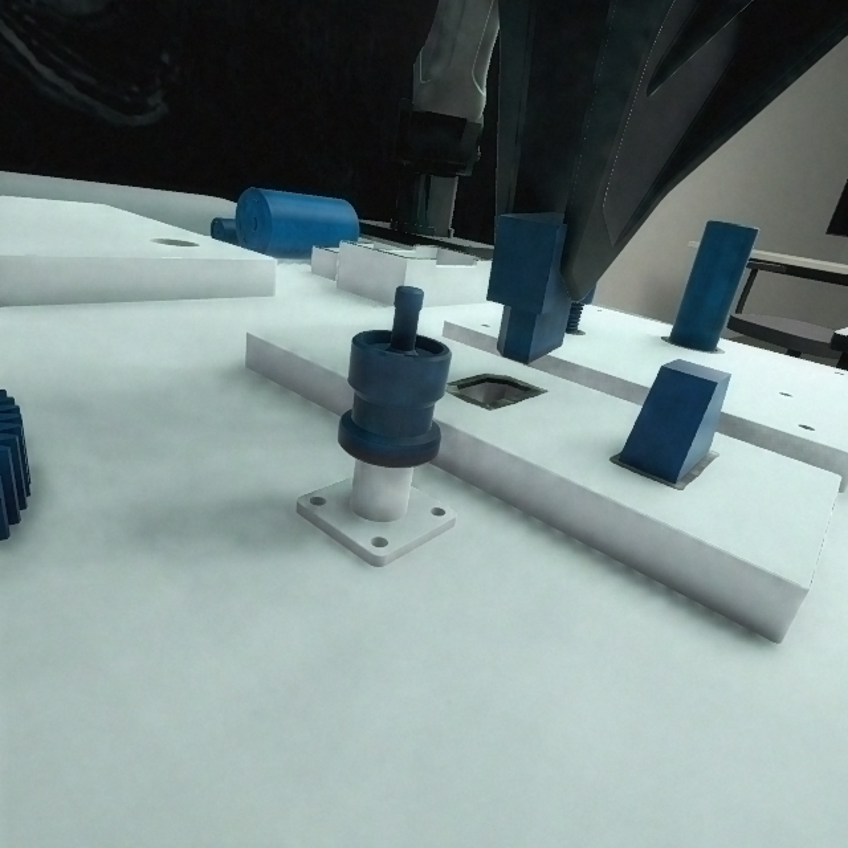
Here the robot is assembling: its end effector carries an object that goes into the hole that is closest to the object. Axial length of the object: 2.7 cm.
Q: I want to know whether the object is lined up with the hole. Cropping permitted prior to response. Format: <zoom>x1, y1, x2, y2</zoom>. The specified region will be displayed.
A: <zoom>400, 210, 670, 480</zoom>
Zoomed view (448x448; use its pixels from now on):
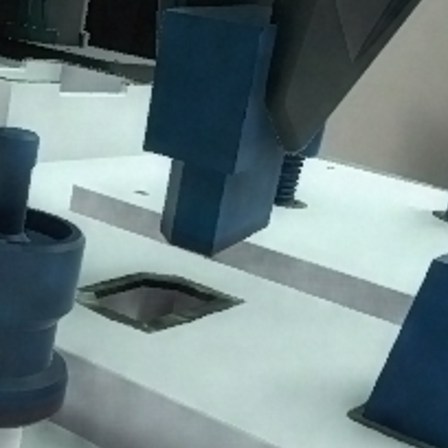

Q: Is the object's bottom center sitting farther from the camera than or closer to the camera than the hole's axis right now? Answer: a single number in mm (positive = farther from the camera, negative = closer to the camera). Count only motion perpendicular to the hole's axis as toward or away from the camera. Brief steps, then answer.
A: Bottom at [210, 231], hole at [151, 297]
Gap along the axis ≈ 8.5 mm
Pushed straight in, it lands at [195, 292]
Its miss has a component of 13.3 px farther from the camera
Scale that way ≈ 2.26 px/mm
Offset = 13.3 / 2.26 = 5.9 mm
So: 5.9

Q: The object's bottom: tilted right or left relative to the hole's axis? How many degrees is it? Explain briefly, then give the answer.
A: Bottom at [210, 231]
20 mm back along its center line: [240, 73]
If it were straight, that would be at [246, 72]
The difference has a component of 5.3 px left
At about 8.38 px/mm, that's 5.3 / 8.38 = 0.6 mm
Its top leans asin(0.6 / 20) = 2° that way, so its bottom points right
So: right, 2°

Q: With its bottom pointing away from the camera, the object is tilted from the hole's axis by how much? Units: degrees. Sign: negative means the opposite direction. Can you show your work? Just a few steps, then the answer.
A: If it were straight, the object would be seen about 77° from end-on
It's seen about 72° from end-on
Its top leans 77 - 72 = 5° closer to the camera, so its bottom points farther from the camera
So: 5

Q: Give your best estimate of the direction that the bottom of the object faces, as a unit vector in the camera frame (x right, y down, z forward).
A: [-0.10, 0.88, 0.46]

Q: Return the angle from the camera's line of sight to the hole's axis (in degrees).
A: 72°

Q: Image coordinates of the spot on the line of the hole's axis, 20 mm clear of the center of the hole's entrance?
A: [183, 141]

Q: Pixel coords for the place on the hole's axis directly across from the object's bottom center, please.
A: [164, 233]
